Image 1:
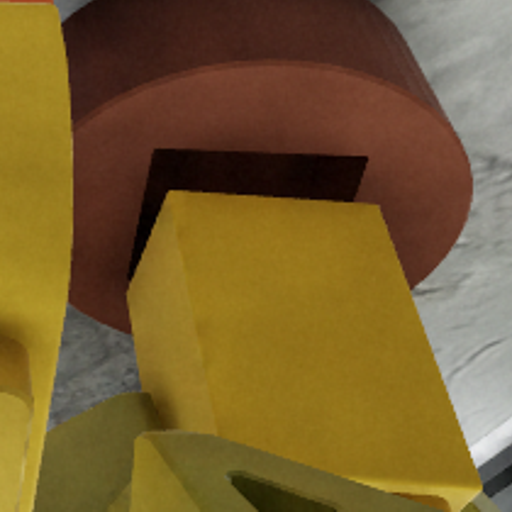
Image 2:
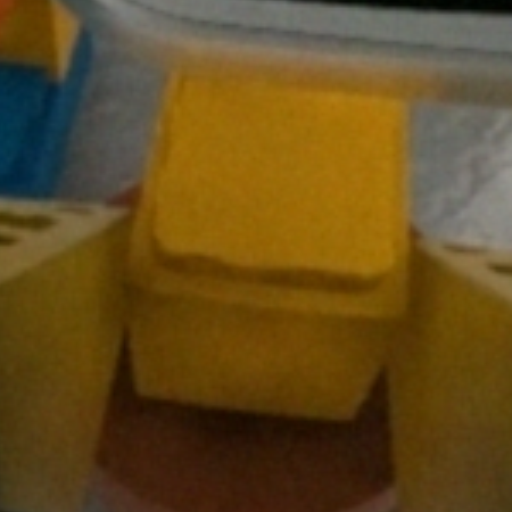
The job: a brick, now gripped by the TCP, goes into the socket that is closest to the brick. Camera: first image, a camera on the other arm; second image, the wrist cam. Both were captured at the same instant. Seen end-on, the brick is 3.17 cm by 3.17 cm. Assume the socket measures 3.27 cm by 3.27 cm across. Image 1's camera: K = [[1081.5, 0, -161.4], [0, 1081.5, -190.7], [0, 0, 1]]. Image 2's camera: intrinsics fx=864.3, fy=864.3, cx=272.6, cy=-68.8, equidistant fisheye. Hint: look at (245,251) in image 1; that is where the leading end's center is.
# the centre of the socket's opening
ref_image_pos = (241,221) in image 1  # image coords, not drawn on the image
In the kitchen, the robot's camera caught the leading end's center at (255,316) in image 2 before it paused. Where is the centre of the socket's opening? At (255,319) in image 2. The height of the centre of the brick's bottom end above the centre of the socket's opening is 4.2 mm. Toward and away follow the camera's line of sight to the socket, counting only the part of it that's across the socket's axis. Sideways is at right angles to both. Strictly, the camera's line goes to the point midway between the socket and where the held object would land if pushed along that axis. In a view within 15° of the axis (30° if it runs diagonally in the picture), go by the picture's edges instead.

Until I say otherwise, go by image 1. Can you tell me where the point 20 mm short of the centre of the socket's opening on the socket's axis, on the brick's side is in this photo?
(276,337)

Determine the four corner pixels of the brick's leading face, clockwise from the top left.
(168,189), (379,203), (313,307), (125,294)

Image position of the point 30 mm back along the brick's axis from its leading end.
(297,456)

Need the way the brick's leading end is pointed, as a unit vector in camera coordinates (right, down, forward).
[0.05, -0.62, 0.78]

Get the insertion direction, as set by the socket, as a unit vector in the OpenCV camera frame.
[0.06, -0.52, 0.85]

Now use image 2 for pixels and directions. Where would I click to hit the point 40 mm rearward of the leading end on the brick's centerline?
(278,180)

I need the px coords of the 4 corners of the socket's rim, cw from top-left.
(164,231), (353,245), (360,414), (141,399)

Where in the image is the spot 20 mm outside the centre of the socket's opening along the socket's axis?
(264,249)

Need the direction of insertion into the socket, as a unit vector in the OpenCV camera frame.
[-0.08, 0.83, 0.55]

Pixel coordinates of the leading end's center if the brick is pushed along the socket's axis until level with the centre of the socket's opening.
(253,329)

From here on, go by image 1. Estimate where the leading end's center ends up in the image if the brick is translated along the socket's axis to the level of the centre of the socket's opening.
(238,229)

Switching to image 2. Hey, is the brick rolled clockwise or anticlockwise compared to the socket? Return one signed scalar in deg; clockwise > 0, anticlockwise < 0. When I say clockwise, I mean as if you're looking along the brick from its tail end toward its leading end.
3.3

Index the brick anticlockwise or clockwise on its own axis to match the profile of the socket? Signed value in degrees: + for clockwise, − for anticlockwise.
-3.3

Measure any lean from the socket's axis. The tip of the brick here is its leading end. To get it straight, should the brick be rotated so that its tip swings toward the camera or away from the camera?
Toward the camera

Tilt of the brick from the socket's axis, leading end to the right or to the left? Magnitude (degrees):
left, 0.8°

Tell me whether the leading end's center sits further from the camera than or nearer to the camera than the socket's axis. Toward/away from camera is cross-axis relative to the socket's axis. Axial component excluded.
nearer

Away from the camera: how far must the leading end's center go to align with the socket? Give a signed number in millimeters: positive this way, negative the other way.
2.0

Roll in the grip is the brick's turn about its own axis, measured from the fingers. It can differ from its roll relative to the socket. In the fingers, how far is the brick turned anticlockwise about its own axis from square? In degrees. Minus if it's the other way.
-1.5

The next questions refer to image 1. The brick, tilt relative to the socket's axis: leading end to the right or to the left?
right

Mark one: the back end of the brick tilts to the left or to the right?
left
